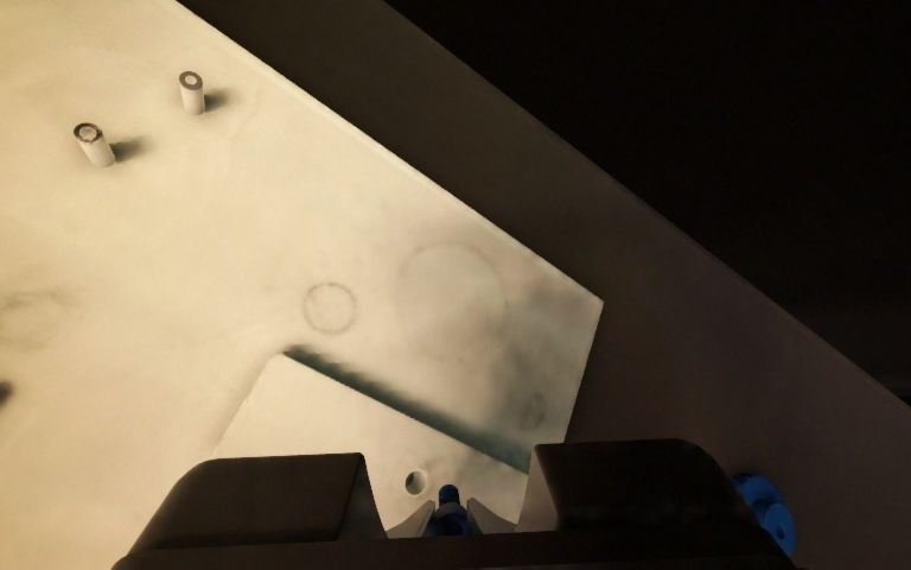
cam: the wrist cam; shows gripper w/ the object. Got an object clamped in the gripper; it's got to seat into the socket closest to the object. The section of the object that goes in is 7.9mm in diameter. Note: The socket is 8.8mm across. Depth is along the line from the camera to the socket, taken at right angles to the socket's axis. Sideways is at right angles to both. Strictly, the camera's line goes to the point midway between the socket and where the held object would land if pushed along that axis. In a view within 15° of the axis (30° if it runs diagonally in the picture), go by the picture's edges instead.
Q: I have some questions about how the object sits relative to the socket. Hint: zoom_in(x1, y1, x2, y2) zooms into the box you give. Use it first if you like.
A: zoom_in(360, 400, 530, 570)
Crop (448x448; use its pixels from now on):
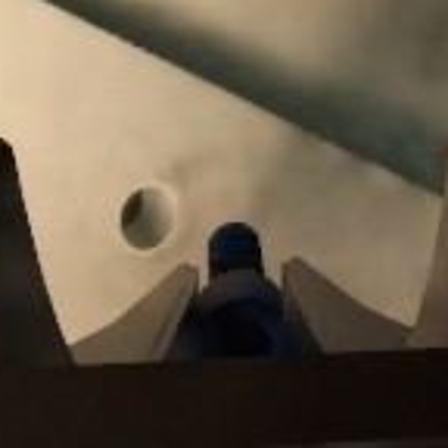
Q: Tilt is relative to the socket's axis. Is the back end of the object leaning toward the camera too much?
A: Yes
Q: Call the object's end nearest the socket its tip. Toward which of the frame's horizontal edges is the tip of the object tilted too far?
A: Toward the top edge
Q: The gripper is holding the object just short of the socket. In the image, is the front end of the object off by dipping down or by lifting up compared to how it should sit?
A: up
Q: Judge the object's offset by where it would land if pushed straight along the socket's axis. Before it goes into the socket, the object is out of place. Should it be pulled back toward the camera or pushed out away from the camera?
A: Pulled back
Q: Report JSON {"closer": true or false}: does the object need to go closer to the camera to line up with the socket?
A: {"closer": true}
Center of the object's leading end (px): (233, 247)
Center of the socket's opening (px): (147, 218)
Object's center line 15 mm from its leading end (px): (238, 297)
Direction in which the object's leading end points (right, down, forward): [-0.06, 0.03, 1.00]
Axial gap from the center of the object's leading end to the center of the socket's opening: 14.5 mm
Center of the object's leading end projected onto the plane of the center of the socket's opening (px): (194, 226)
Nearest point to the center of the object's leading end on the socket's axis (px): (184, 238)
